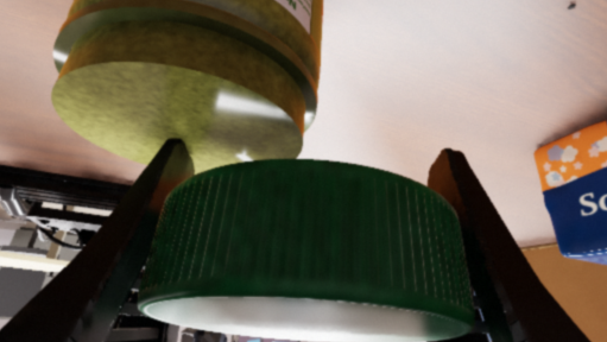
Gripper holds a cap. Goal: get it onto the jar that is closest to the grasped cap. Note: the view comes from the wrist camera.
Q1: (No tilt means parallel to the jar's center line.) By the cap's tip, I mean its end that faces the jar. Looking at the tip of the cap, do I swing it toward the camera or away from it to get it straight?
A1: Toward
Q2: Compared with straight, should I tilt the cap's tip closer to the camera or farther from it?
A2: Closer to the camera.
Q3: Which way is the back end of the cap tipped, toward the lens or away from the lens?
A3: Toward the lens
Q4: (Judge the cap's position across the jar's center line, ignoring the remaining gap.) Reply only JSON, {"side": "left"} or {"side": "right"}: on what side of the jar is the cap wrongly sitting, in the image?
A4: {"side": "right"}
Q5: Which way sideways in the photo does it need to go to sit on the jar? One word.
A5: left
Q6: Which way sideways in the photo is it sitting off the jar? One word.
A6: right
